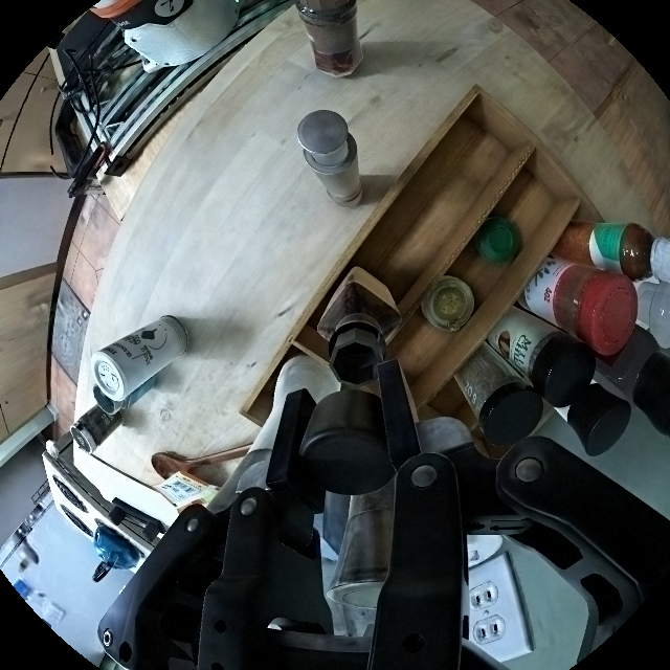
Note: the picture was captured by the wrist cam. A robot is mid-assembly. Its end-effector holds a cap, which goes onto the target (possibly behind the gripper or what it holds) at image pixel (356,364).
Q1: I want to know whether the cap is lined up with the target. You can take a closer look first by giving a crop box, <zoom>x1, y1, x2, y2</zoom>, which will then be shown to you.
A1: <zoom>220, 300, 440, 520</zoom>
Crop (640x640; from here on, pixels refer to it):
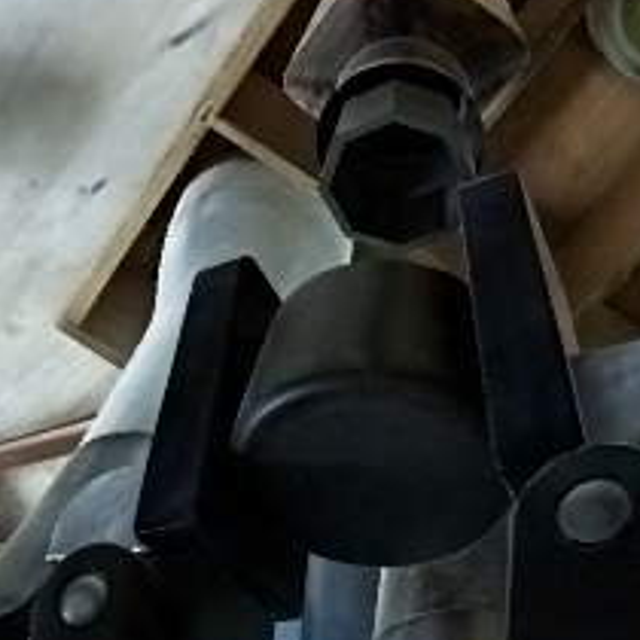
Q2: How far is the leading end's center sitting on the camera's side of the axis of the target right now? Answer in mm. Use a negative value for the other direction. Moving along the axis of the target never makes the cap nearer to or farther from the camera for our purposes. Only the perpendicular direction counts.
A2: -5.9
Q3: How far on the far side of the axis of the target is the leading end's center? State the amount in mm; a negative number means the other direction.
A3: 5.9
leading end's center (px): (387, 362)
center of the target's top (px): (397, 186)
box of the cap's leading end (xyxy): [267, 259, 511, 449]
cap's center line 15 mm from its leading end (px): (378, 460)
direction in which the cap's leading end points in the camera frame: [0.11, -0.35, 0.93]
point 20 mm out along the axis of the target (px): (392, 259)
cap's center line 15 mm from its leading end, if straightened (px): (380, 458)
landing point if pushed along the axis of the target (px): (397, 223)
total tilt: 1°
